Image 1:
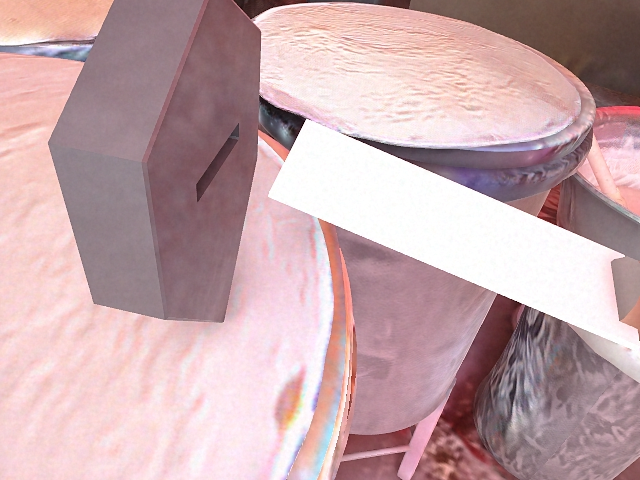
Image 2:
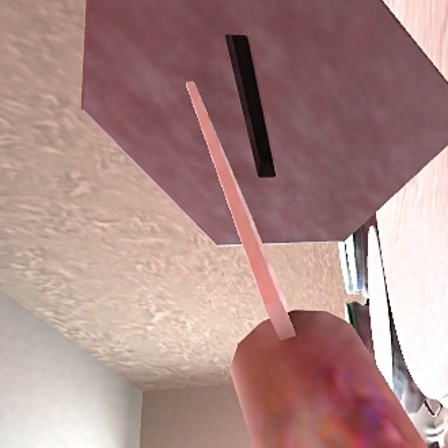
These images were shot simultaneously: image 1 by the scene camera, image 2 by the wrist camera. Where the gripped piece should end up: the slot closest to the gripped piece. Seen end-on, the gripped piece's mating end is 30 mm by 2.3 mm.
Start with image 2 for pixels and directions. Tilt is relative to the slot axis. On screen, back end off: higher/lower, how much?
Lower, 2.9°

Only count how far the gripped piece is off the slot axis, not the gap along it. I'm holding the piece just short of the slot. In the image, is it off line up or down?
down

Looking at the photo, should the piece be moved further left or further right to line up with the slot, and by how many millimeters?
Further right, 8.8 mm

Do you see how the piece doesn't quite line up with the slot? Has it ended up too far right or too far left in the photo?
It's ended up too far left.

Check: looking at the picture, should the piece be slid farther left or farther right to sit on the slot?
Farther right

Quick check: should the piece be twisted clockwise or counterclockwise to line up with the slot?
clockwise

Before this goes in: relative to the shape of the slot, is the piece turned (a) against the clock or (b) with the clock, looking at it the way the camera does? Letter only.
a

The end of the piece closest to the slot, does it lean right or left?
It leans left.
